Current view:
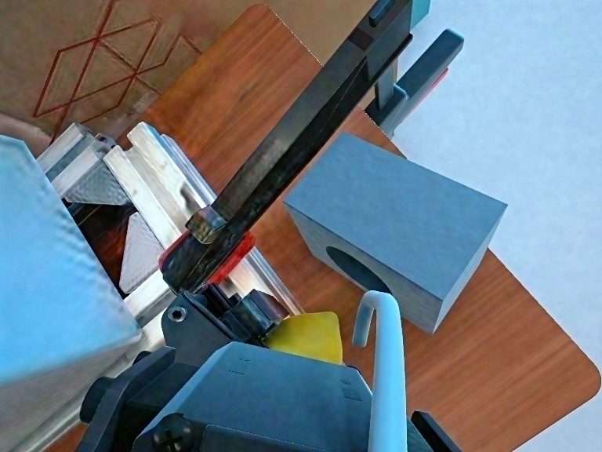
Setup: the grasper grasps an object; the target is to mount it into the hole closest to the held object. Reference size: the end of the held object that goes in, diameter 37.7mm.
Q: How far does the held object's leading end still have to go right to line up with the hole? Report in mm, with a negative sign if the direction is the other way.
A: -3.0
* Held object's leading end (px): (334, 313)
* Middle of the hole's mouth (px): (357, 272)
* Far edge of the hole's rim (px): (353, 279)
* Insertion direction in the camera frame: [0.63, -0.75, 0.22]
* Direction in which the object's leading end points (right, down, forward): [0.64, -0.74, 0.22]
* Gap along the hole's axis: 22.0 mm
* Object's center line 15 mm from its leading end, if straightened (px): (315, 338)
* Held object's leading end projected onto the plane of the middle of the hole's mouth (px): (361, 278)
